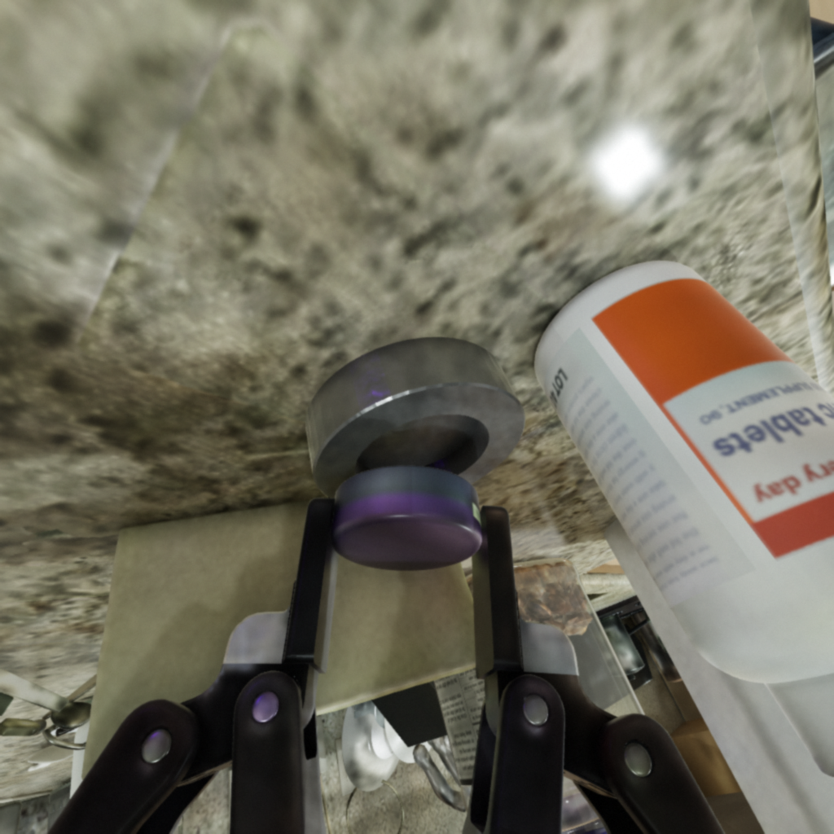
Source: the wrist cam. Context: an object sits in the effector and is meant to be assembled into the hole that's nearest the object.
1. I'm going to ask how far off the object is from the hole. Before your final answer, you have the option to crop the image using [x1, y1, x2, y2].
[210, 280, 530, 600]
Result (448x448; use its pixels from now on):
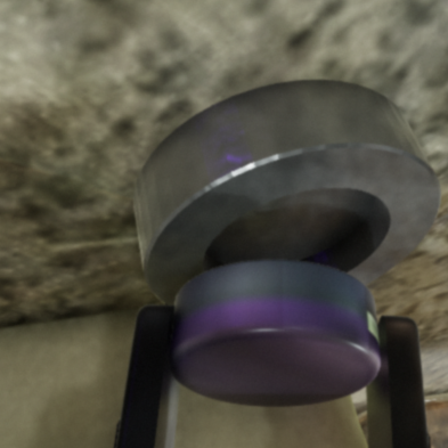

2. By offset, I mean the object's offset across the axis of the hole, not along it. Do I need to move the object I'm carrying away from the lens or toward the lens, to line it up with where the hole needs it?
I need to move it away from the lens.

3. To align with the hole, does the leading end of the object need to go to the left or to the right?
right

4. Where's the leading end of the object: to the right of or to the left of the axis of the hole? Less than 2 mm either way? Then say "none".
left

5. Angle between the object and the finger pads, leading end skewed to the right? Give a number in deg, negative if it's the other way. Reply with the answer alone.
-1

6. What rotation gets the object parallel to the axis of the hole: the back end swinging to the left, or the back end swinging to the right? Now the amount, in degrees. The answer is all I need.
15 degrees right

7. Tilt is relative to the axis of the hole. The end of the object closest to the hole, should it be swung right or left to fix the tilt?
It should be swung left.

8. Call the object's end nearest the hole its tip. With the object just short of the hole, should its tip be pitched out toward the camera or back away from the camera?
Out toward the camera

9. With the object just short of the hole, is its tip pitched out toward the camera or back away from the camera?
Back away from the camera

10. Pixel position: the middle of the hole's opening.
(298, 248)

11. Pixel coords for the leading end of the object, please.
(275, 308)

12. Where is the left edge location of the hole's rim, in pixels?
(205, 277)

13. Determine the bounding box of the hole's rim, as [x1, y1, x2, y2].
[202, 187, 390, 297]

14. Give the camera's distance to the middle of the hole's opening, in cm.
12.8 cm

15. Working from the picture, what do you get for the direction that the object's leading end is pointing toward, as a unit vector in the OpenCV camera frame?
[0.00, -0.80, 0.60]

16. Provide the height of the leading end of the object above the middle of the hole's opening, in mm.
12.0

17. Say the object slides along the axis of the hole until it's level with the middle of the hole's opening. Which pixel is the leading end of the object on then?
(260, 257)

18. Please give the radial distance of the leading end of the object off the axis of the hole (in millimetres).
8.3
